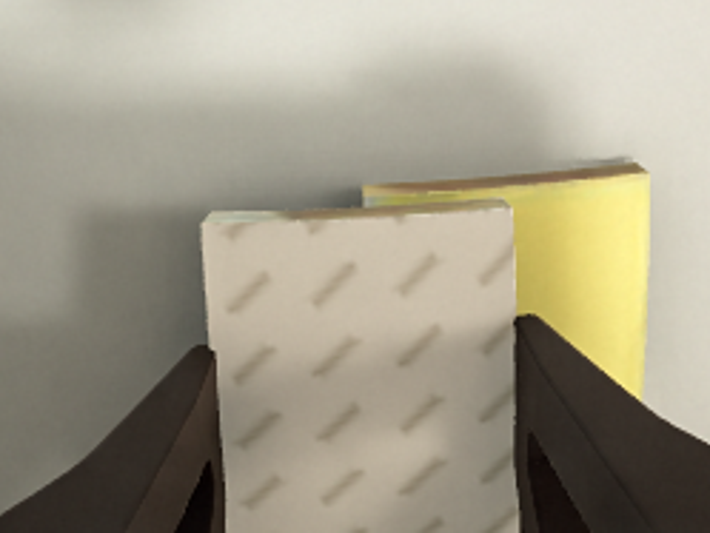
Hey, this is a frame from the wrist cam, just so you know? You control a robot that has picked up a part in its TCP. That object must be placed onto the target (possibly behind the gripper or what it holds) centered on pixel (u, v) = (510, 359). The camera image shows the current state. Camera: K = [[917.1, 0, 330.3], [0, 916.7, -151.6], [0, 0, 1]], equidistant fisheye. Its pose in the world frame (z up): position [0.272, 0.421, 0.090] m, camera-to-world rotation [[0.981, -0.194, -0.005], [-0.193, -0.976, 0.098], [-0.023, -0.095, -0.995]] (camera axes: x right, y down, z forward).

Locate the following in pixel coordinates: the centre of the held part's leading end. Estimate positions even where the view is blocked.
(366, 392)
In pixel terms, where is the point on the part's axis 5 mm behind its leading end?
(366, 407)
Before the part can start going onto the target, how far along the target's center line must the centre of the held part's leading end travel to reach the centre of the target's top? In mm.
8 mm
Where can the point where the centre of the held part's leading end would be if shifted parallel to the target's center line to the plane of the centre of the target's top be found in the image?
(365, 366)
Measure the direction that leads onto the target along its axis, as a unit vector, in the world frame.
[0.00, 0.00, -1.00]
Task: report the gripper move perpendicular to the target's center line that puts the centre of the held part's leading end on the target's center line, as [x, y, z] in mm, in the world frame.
[19.1, -3.4, 0.0]
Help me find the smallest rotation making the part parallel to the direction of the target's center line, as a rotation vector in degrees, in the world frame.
[7, -1, 0]
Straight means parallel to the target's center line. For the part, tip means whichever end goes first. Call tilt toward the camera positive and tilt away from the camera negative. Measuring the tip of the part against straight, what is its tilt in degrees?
-7°
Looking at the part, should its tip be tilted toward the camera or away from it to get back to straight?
toward
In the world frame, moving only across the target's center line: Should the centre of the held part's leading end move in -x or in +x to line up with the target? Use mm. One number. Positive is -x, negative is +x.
-19
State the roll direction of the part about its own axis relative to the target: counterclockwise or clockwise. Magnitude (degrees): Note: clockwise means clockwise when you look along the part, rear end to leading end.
counterclockwise, 1°
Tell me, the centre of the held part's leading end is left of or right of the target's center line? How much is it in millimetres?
left, 19 mm
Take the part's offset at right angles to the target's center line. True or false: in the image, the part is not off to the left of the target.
False
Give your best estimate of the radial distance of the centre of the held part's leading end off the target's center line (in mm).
19 mm
